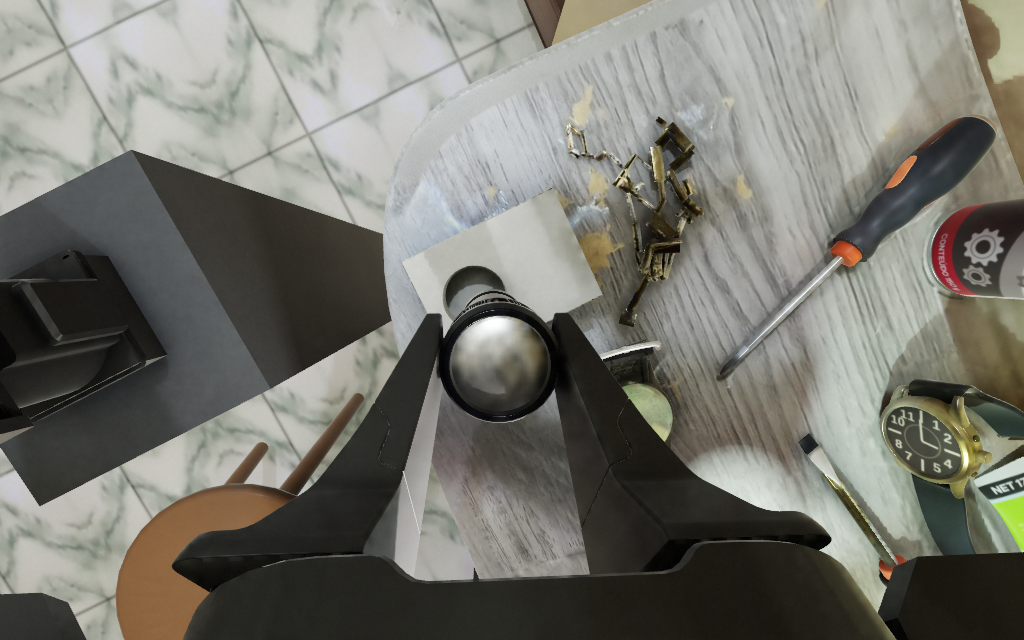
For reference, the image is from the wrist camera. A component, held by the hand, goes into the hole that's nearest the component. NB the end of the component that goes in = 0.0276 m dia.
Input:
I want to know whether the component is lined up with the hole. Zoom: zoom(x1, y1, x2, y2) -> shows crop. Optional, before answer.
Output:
zoom(380, 210, 560, 390)
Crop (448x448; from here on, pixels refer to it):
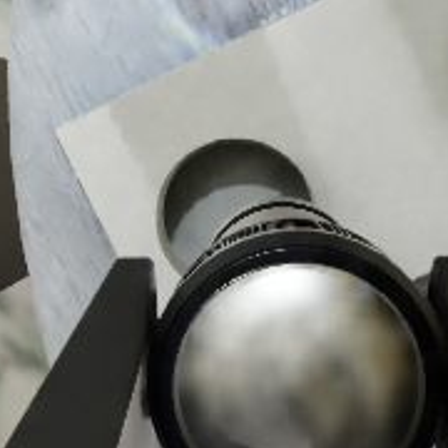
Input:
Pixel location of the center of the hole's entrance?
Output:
(236, 218)
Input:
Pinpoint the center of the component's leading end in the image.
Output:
(281, 272)
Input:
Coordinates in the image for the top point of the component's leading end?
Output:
(280, 196)
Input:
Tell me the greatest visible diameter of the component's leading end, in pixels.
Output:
151 px
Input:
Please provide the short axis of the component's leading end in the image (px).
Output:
149 px
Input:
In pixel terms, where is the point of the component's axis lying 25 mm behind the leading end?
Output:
(283, 289)
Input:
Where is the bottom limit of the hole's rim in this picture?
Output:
(236, 298)
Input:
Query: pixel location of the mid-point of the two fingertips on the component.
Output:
(275, 284)
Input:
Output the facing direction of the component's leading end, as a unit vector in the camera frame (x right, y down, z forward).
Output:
[-0.06, -0.11, 0.99]
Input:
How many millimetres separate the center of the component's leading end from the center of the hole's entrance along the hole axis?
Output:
Hard to tell from nearly end-on: roughly 0 to 19 mm. A look from the side would help.
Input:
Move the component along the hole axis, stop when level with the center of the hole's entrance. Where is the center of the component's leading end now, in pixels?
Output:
(280, 270)
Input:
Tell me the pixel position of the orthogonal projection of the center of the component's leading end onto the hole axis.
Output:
(235, 219)
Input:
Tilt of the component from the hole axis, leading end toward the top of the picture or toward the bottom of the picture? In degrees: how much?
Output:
Up, 1°
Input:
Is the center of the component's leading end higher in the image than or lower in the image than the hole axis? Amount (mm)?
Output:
Lower, 9.6 mm
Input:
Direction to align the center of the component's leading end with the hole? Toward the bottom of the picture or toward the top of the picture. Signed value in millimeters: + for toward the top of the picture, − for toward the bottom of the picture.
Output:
9.6
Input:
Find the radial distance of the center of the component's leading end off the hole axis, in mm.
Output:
12.7 mm
